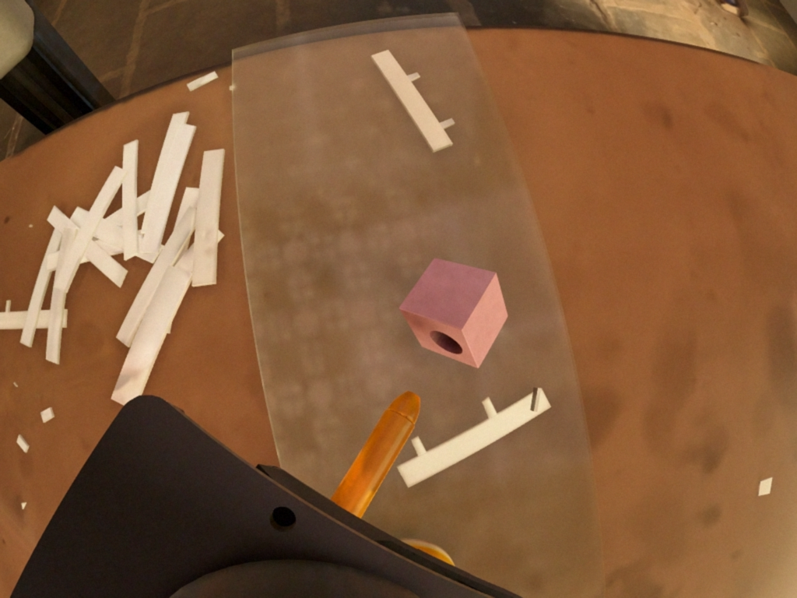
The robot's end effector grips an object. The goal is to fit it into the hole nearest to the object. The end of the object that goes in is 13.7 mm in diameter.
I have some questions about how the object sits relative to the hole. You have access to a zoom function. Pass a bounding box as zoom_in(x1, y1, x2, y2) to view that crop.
zoom_in(290, 270, 520, 500)
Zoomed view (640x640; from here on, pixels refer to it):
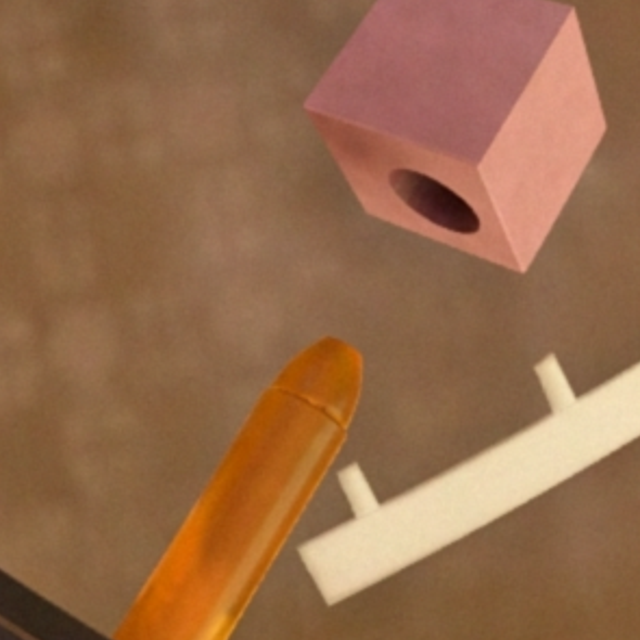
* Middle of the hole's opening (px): (433, 202)
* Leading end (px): (342, 347)
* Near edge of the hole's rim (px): (444, 185)
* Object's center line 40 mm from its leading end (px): (204, 582)
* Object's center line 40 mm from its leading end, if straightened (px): (190, 574)
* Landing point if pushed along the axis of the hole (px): (435, 202)
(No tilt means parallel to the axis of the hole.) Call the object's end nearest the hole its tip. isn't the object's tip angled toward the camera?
no
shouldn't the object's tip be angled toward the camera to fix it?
yes
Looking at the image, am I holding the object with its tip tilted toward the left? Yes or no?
Yes
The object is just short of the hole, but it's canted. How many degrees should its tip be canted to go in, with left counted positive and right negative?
-3.1°
